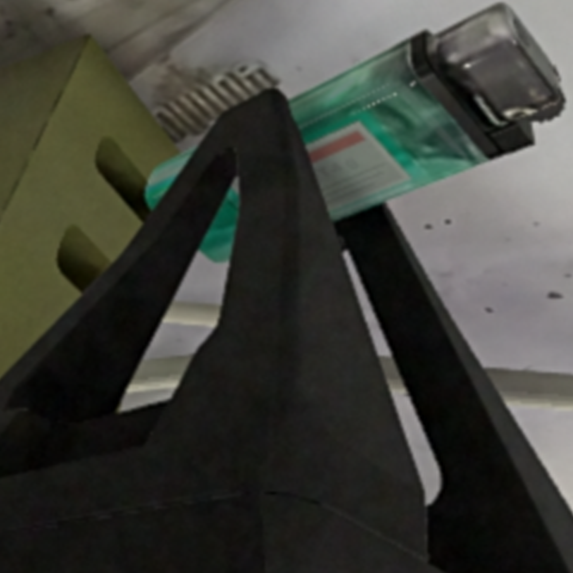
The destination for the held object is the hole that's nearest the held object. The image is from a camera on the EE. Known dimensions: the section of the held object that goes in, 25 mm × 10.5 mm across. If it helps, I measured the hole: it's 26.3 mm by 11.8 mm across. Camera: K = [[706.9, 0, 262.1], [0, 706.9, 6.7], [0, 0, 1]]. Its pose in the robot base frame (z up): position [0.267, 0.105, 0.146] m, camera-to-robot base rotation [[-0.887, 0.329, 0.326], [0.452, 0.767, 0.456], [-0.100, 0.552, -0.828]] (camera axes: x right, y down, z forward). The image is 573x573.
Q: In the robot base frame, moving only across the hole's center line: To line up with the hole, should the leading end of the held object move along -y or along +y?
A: +y
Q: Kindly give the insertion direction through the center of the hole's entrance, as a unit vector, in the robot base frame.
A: [1.00, 0.00, 0.00]
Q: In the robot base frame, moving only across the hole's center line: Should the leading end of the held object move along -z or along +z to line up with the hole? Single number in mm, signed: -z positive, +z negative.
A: -5
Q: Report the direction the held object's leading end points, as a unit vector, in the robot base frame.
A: [0.97, 0.23, -0.07]
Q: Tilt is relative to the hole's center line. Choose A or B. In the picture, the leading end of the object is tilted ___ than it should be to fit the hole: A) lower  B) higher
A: A
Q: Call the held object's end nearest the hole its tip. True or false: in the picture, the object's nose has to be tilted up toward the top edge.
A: True
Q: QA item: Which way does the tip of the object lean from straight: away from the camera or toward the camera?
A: The tip leans 12° away from the camera.
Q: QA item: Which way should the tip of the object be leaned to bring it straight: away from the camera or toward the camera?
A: The tip should be leaned 12° toward the camera.
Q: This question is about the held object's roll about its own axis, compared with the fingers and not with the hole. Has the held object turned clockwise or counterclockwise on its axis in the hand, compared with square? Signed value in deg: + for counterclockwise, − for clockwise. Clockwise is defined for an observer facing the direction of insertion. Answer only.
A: -6
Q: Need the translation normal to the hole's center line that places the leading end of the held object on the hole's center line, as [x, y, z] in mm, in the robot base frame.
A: [0.0, 5.7, 4.5]
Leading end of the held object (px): (187, 216)
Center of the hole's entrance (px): (96, 276)
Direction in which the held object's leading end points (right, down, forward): [-0.75, 0.45, 0.48]
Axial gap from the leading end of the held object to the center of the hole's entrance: 26 mm
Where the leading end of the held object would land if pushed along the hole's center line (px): (87, 243)
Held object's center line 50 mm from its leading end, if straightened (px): (414, 154)
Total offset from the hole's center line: 7 mm
